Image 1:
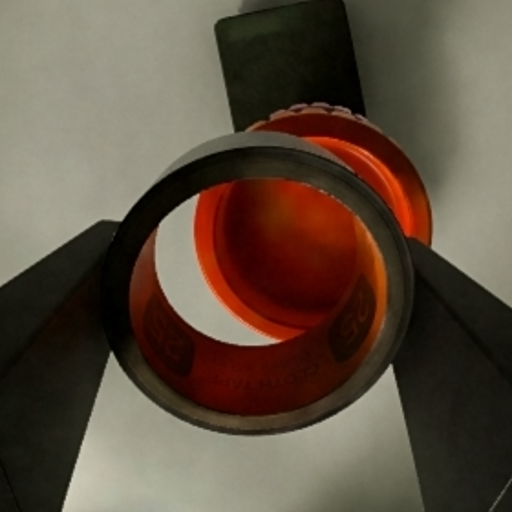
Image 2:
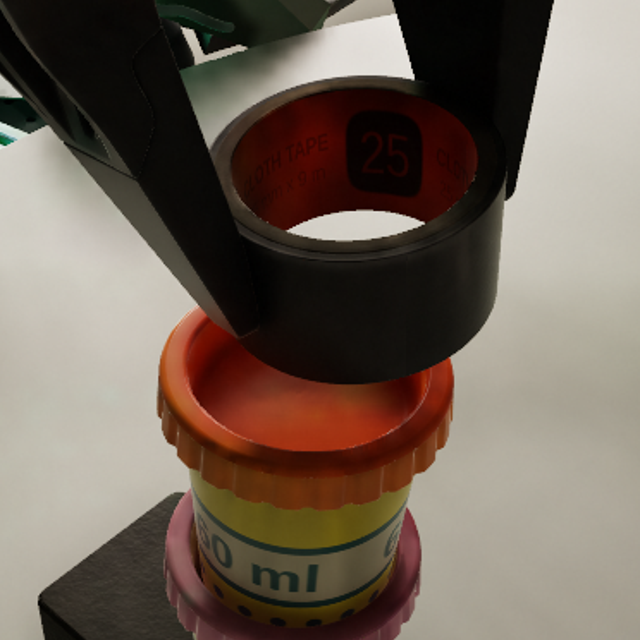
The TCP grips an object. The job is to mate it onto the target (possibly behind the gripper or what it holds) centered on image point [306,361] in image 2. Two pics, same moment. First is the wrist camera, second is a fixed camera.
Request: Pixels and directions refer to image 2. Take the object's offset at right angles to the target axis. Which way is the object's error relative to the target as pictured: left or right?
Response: Right

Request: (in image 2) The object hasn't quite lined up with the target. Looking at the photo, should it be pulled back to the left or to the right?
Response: It should be pulled back to the left.

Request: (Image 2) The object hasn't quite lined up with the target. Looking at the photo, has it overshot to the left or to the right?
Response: It has overshot to the right.

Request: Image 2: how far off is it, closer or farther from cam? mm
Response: farther, 7.3 mm

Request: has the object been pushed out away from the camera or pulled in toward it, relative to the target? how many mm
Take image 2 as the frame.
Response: pushed out away from the camera, 7.3 mm

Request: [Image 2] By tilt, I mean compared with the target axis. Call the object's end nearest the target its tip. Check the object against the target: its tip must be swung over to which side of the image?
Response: Left

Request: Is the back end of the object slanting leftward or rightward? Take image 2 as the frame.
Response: It slants leftward.

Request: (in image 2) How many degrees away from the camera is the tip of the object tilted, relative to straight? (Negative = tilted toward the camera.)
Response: 5°

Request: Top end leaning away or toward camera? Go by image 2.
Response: toward

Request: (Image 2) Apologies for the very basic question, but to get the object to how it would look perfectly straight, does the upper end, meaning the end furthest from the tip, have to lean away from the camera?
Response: Yes
